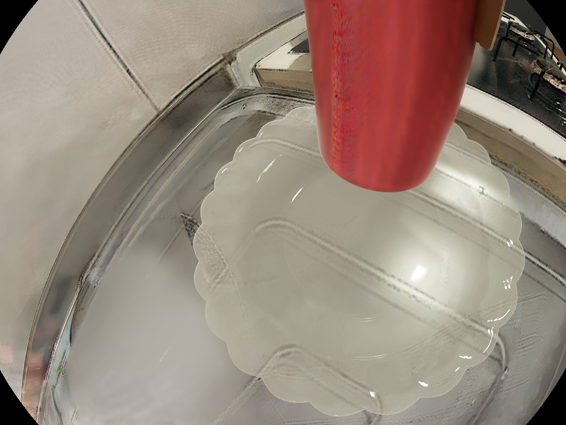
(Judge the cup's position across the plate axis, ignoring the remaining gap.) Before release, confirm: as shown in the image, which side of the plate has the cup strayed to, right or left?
Right
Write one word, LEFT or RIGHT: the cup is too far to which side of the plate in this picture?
RIGHT
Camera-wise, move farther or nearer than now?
Nearer
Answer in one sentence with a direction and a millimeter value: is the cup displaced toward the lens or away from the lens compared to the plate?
It is displaced 40.6 mm away from the lens.
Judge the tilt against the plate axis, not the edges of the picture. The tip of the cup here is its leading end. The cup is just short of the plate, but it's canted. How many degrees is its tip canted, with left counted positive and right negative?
+5°
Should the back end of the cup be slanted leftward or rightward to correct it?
It should be slanted leftward.
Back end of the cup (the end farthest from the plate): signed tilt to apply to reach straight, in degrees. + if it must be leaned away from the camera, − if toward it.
-9°
